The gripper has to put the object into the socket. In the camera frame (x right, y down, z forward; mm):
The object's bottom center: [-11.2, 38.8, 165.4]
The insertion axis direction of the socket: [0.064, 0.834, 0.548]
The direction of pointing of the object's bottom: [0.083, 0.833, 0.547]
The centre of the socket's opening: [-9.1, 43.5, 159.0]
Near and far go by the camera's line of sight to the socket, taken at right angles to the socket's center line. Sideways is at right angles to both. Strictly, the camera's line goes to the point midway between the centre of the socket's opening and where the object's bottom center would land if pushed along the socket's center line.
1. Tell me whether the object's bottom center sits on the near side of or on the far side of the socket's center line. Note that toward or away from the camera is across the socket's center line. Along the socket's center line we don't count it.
far side

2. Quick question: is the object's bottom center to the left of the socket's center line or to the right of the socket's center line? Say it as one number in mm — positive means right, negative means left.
-0.8

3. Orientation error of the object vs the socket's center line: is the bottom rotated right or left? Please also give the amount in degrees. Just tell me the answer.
1° right

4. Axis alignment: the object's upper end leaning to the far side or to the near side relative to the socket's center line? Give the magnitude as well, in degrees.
0°
